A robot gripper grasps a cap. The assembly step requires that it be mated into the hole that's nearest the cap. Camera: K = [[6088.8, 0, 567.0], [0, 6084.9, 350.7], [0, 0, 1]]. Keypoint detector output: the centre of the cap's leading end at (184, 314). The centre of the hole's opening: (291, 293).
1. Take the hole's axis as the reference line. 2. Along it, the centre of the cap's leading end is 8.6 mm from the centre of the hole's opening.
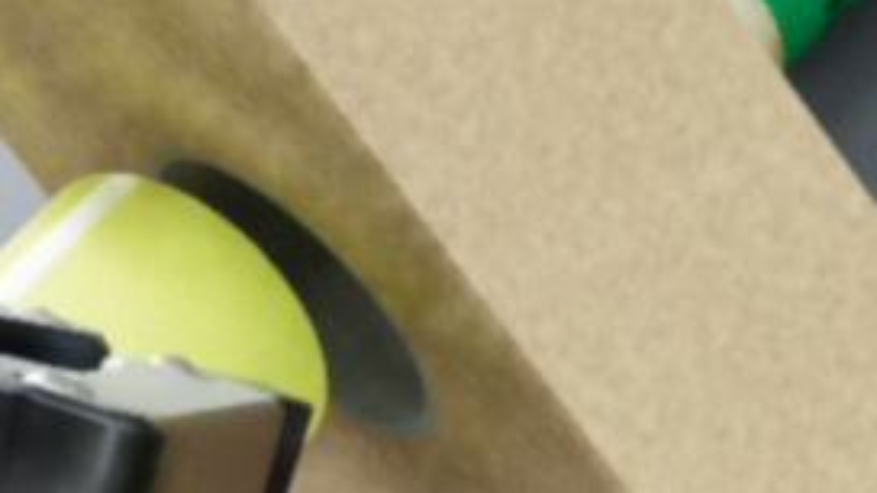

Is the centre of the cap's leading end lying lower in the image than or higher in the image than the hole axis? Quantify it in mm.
5.3 mm higher
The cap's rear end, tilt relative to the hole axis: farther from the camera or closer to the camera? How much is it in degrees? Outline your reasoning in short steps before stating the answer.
If it were straight, the cap would be seen about 72° from end-on
It's seen about 56° from end-on
Its rear end leans 72 - 56 = 16° closer to the camera, so its leading end points farther from the camera
Final answer: 16° closer
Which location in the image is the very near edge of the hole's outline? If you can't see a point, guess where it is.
(333, 253)
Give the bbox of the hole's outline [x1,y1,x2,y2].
[159, 159, 425, 425]
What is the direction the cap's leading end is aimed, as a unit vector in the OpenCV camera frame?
[0.55, -0.59, 0.59]
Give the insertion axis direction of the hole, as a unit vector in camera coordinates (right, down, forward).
[0.66, -0.67, 0.34]
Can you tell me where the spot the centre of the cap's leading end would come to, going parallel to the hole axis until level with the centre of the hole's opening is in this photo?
(250, 249)
